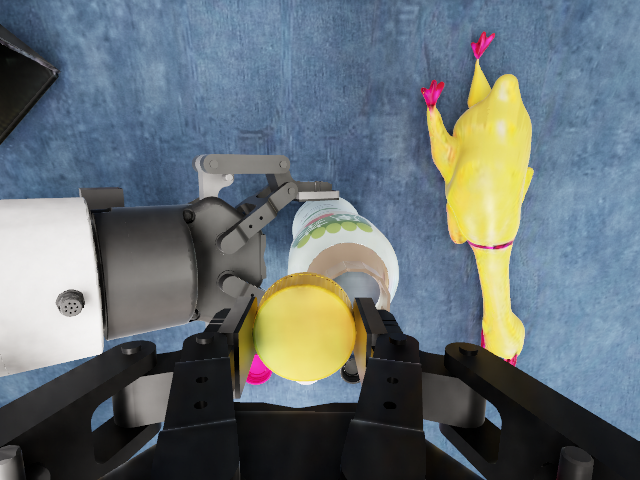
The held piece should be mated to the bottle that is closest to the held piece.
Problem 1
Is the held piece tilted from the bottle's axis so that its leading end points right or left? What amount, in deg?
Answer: right, 3 deg
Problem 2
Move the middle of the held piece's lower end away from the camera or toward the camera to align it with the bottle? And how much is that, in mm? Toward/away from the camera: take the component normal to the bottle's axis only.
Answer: away, 5.5 mm
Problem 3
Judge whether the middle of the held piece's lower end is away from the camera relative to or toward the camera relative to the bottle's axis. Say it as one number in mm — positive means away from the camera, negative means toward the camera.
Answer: -5.5
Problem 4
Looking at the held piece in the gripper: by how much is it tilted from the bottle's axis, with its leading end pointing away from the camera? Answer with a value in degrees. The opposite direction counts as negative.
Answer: 1
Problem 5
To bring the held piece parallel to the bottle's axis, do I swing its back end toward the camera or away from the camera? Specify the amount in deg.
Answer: away, 1 deg
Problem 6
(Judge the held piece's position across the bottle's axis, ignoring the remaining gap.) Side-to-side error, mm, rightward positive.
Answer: -21.8 mm
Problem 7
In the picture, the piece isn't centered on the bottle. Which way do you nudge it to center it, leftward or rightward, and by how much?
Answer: Rightward, 21.8 mm
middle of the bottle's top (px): [354, 303]
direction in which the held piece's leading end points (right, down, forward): [-0.01, -0.18, 0.98]
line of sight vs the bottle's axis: 22 deg
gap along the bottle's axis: 15.2 mm
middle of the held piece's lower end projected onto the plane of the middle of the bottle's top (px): [304, 304]
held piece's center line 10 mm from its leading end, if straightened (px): [306, 328]
